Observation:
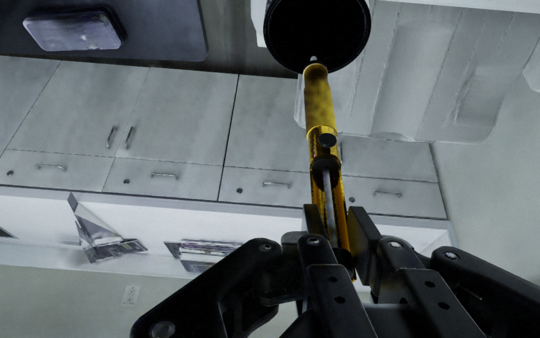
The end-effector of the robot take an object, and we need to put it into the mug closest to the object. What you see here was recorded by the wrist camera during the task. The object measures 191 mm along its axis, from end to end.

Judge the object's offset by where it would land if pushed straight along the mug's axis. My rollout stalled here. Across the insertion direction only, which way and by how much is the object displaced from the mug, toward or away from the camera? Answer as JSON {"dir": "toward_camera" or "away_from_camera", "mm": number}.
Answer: {"dir": "away_from_camera", "mm": 16}
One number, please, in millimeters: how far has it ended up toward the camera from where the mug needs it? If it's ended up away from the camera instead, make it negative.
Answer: -16 mm
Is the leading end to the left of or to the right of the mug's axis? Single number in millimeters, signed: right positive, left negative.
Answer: -2
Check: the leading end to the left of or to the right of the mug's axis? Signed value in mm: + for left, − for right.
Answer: 2
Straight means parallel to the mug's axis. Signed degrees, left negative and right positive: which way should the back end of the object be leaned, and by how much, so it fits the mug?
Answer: -3.3°
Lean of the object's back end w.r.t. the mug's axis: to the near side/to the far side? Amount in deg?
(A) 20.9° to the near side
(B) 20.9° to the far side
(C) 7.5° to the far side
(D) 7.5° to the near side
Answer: D
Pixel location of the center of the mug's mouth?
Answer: [315, 34]
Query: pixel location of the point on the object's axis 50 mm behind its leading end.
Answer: [317, 94]
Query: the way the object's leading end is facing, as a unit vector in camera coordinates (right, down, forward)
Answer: [0.03, -0.75, 0.66]
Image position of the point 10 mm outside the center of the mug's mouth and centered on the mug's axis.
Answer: [315, 41]
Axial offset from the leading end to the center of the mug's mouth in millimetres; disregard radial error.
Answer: 10 mm
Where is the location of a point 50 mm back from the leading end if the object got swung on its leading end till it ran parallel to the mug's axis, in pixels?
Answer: [313, 101]
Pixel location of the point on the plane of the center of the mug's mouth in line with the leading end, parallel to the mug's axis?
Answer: [313, 50]
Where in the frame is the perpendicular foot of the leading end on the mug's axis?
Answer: [315, 42]
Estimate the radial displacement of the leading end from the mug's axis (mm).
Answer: 16 mm
